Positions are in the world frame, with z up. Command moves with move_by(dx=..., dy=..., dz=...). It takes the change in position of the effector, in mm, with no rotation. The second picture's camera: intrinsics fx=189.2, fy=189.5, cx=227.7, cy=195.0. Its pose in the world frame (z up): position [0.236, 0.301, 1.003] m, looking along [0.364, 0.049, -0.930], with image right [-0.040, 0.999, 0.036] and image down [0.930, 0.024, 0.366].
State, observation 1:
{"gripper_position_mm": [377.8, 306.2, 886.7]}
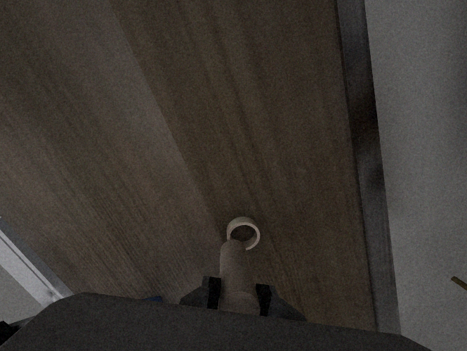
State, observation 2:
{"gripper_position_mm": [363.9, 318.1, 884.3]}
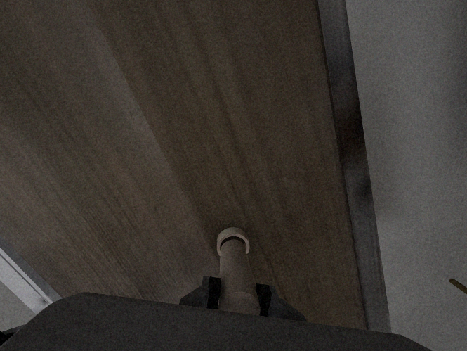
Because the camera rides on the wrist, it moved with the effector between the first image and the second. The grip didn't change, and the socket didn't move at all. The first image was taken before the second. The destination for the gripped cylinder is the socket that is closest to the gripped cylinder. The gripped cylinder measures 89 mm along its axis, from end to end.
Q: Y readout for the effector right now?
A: 318.1
